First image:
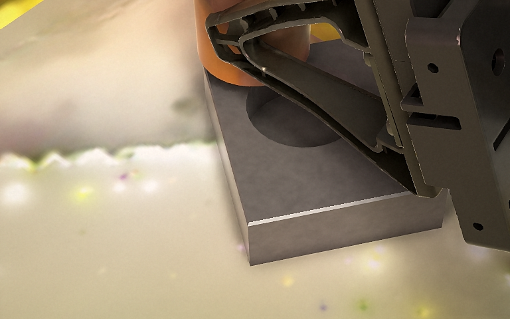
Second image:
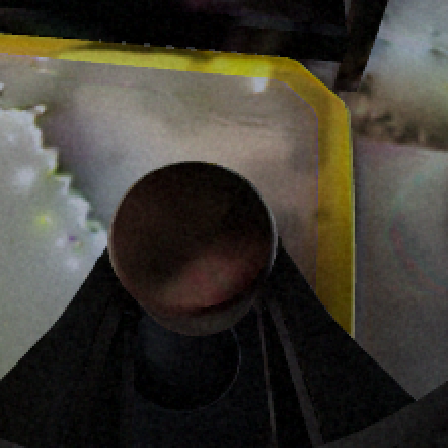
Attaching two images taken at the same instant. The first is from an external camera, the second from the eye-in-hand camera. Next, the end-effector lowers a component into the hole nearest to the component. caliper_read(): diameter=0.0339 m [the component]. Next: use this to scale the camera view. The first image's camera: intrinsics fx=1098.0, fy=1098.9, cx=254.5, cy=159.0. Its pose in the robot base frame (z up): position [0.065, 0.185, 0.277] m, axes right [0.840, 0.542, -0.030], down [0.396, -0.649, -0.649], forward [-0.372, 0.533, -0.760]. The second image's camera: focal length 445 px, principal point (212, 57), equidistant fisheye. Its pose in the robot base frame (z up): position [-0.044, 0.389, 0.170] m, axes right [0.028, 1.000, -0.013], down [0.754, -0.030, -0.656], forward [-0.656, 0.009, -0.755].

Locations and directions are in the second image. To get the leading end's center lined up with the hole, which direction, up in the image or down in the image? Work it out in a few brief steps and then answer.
Leading end at (197, 276), hole at (177, 354)
Gap along the axis ≈ 7.4 mm
Pushed straight in, it lands at (198, 281)
Its miss has a component of 73.5 px up in the image
Scale that way ≈ 3.37 px/mm
Offset = 73.5 / 3.37 = 21.8 mm
So: down
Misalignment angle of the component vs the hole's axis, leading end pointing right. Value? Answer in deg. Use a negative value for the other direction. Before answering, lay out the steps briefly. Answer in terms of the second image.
Leading end at (197, 276)
30 mm back along its center line: (193, 245)
If it were straight, that would be at (191, 245)
The difference has a component of 1.9 px right
At about 4.71 px/mm, that's 1.9 / 4.71 = 0.4 mm
Its rear end leans asin(0.4 / 30) = 1° that way, so its leading end points left
So: -1
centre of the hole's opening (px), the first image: (304, 103)
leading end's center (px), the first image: (253, 46)
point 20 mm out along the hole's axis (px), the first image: (304, 54)
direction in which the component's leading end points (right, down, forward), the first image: [0.02, 0.66, 0.75]
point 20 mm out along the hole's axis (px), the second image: (169, 350)
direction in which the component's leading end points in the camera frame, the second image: [0.00, 0.66, 0.75]
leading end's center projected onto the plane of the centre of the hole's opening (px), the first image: (254, 64)
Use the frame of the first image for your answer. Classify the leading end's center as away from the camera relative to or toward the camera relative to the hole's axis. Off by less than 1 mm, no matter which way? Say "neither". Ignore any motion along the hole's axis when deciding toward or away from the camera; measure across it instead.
away
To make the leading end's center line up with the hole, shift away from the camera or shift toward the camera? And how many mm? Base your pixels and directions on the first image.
17.0 mm toward
